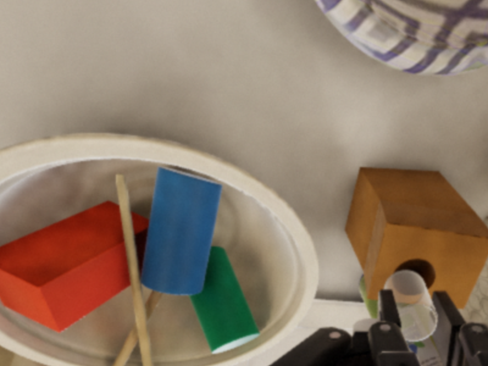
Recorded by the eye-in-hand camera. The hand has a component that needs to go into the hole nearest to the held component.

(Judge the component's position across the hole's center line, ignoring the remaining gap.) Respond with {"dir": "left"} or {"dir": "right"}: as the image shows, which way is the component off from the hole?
{"dir": "left"}

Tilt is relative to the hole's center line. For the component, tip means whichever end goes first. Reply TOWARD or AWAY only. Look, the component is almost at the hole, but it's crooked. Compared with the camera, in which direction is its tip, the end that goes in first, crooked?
AWAY

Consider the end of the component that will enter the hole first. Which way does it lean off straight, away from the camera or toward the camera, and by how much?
Away from the camera, 11°

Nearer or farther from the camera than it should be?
farther

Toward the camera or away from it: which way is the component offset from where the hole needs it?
Away

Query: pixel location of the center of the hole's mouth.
[413, 278]

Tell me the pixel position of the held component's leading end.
[404, 289]

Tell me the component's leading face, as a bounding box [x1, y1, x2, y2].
[383, 270, 425, 307]

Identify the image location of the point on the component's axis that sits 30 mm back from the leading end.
[413, 315]

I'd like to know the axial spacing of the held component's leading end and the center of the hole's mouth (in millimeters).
4.8 mm

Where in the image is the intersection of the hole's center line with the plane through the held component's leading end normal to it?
[415, 282]

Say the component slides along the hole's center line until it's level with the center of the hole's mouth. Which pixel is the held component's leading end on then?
[403, 284]
